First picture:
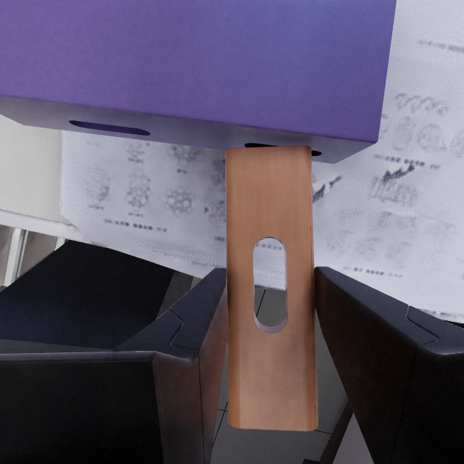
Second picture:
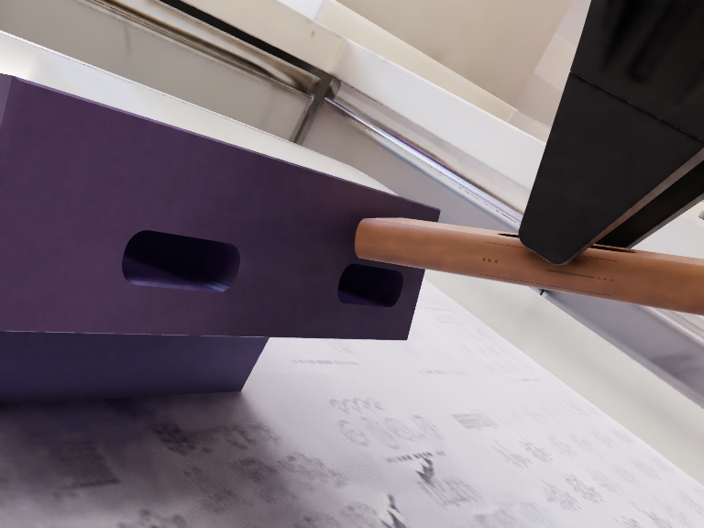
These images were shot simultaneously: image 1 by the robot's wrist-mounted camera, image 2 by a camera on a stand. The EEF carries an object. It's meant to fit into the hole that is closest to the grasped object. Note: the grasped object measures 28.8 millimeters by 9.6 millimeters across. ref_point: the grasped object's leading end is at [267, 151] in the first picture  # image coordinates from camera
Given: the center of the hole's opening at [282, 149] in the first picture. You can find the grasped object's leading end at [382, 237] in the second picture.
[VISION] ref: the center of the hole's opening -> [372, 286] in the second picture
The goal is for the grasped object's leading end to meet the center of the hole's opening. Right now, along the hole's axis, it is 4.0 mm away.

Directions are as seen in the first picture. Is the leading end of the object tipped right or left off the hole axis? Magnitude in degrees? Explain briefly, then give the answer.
Leading end at [267, 151]
50 mm back along its center line: [270, 300]
If it were straight, that would be at [250, 296]
The difference has a component of 20.4 px right
At about 2.98 px/mm, that's 20.4 / 2.98 = 6.8 mm
Its tail end leans asin(6.8 / 50) = 8° that way, so its leading end points left
So: 8° left
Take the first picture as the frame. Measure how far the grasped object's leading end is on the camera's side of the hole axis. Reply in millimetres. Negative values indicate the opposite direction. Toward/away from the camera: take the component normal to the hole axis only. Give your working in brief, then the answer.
The first picture: leading end at [267, 151], hole at [282, 149]
The second picture: leading end at [382, 237], hole at [372, 286]
Let g be the gap along the axis, d the offset away from the first picture's camera, and s the offset to the right in the first picture
s ≈ -5.3 mm
In the first picture it looks 0.9 mm out along the axis: 0.98 g + 0.22 d = 0.9
In the second picture it looks -12.4 mm across the axis (down is positive): 0.97 d - 0.23 s = -12.4
Solving: g = 4.1 mm, d = -14.0 mm
So: 14.0
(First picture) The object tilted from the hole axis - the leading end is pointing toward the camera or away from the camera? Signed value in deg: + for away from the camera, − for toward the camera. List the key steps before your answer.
If it were straight, the object would be seen about 78° from end-on
It's seen about 73° from end-on
Its tail end leans 78 - 73 = 5° toward the camera, so its leading end points away from the camera
So: 5
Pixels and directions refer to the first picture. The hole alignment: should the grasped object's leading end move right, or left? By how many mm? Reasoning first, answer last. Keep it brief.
Leading end at [267, 151], hole at [282, 149]
Gap along the axis ≈ 4.0 mm
Pushed straight in, it lands at [269, 139]
Its miss has a component of 14.8 px left
Scale that way ≈ 2.81 px/mm
Offset = 14.8 / 2.81 = 5.3 mm
So: 5.3 mm right
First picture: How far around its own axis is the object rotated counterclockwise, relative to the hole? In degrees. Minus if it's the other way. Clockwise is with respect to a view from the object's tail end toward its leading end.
7
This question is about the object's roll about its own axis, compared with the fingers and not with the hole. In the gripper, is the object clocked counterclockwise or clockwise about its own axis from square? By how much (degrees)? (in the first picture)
6° counterclockwise
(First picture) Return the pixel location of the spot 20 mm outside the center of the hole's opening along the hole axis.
[276, 202]
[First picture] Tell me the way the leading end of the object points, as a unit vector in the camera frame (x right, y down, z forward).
[-0.01, -1.00, 0.06]
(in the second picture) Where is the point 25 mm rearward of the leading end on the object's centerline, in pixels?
[478, 251]
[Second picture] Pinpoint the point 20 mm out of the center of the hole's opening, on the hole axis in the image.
[437, 307]
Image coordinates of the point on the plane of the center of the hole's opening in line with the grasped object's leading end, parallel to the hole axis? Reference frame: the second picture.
[369, 233]
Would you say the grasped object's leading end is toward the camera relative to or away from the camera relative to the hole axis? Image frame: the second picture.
Toward
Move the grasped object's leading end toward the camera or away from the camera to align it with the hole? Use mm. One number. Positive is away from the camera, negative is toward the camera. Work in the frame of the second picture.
7.8
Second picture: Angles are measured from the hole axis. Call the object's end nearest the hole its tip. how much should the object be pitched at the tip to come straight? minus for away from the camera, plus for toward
-7°
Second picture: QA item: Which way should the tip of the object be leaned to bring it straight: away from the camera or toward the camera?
The tip should be leaned 7° away from the camera.
